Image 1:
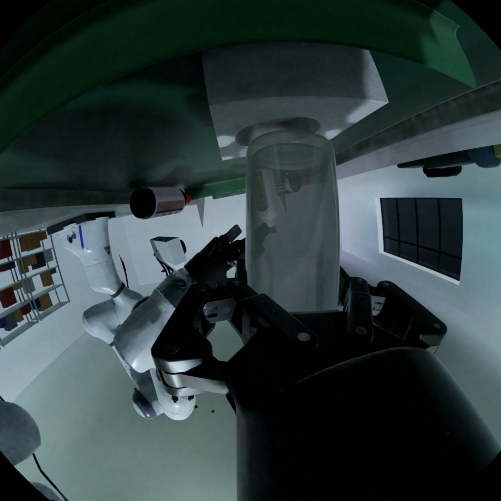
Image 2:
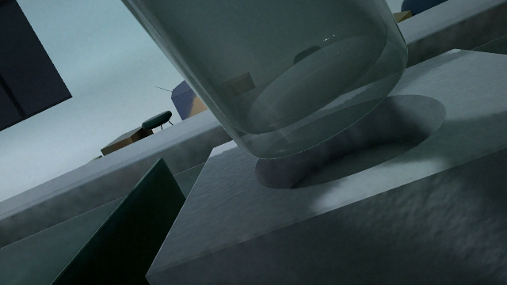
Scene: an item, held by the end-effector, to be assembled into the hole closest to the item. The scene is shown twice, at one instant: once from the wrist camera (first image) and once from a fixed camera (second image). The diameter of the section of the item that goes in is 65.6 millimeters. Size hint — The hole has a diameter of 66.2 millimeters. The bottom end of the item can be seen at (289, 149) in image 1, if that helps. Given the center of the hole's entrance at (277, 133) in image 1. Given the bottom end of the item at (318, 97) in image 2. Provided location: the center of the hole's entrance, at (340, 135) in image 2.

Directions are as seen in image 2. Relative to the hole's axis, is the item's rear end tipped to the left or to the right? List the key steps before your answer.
Leading end at (318, 97)
30 mm back along its center line: (272, 26)
If it were straight, that would be at (286, 17)
The difference has a component of 15.9 px to the left
At about 3.06 px/mm, that's 15.9 / 3.06 = 5.2 mm
Its rear end leans asin(5.2 / 30) = 10° that way, so its leading end points to the right
Answer: left
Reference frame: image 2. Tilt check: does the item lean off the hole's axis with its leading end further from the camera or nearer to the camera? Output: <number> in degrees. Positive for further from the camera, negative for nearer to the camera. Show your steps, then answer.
If it were straight, the item would be seen about 78° from end-on
It's seen about 67° from end-on
Its rear end leans 78 - 67 = 11° nearer to the camera, so its leading end points further from the camera
Answer: 11
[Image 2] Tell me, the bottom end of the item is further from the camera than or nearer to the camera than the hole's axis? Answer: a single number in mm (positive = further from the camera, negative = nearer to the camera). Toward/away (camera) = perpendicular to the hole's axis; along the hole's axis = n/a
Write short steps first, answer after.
Image 2: leading end at (318, 97), hole at (340, 135)
Image 1: leading end at (289, 149), hole at (277, 133)
Let g be the gap along the axis, d the offset away from image 2's camera, and s the offset to the right in image 2
s ≈ -2.3 mm
In image 2 it looks 15.6 mm out along the axis: 0.95 g + 0.32 d = 15.6
In image 1 it looks 6.4 mm across the axis (right is positive): 0.96 d - 0.29 s = 6.4
Solving: g = 14.4 mm, d = 6.0 mm
Answer: 6.0
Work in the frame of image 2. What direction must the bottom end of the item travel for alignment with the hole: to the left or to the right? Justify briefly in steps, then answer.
Leading end at (318, 97), hole at (340, 135)
Gap along the axis ≈ 14.4 mm
Pushed straight in, it lands at (332, 133)
Its miss has a component of 6.5 px to the left
Scale that way ≈ 2.84 px/mm
Offset = 6.5 / 2.84 = 2.3 mm
Answer: right
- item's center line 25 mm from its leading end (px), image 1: (291, 180)
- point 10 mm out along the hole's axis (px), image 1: (280, 145)
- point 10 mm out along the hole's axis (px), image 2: (330, 110)
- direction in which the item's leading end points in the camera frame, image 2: [0.57, 0.73, 0.39]
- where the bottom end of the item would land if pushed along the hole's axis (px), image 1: (286, 132)
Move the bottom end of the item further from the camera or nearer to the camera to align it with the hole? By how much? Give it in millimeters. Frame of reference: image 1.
0.3 mm further
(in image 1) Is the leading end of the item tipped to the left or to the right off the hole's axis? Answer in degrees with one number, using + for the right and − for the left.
7
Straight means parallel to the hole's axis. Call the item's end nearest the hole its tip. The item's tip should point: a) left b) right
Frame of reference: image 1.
a
